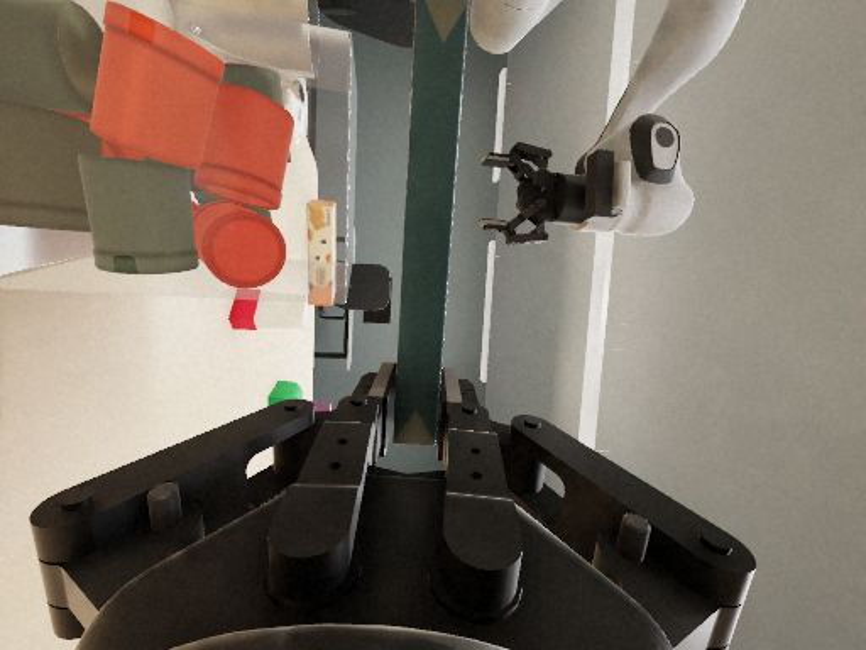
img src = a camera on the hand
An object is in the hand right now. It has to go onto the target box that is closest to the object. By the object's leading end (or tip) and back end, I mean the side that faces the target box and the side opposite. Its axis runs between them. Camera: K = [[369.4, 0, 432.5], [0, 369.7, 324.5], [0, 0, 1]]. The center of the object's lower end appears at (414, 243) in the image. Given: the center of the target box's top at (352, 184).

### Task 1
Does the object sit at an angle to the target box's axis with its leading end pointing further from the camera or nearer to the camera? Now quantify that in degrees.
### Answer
Further, 12 deg
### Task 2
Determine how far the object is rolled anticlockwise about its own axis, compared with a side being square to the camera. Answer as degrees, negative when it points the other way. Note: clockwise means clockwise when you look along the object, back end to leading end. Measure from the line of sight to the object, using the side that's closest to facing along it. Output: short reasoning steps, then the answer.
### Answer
Across its leading end, its midline runs from (405, 394) to (425, 59)
Square to the camera, that would run from (405, 395) to (425, 60)
So it's rolled about 1° anticlockwise
Answer: 1
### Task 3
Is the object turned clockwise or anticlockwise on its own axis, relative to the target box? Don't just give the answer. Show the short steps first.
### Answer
Across its leading end, its midline runs from (405, 394) to (425, 59)
Matched to the target box, that would run from (407, 386) to (424, 50)
So it's rolled about 6° clockwise
Answer: Clockwise
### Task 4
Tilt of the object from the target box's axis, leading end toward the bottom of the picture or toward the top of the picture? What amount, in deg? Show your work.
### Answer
Leading end at (414, 243)
10 mm back along its center line: (436, 245)
If it were straight, that would be at (435, 245)
The difference has a component of 0.4 px toward the top of the picture
At about 2.22 px/mm, that's 0.4 / 2.22 = 0.2 mm
Its back end leans asin(0.2 / 10) = 1° that way, so its leading end points toward the bottom of the picture
Answer: Down, 1 deg
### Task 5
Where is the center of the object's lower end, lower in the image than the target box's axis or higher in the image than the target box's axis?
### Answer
Lower
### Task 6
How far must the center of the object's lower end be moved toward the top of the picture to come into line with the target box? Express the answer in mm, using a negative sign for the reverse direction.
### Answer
22.7
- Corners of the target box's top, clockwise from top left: (352, 28), (357, 93), (353, 263), (345, 306)
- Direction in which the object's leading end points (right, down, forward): [-1.00, -0.08, 0.02]
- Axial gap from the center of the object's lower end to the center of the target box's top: 28.3 mm
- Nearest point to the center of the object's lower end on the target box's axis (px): (418, 191)
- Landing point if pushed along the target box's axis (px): (351, 238)
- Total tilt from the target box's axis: 12 deg
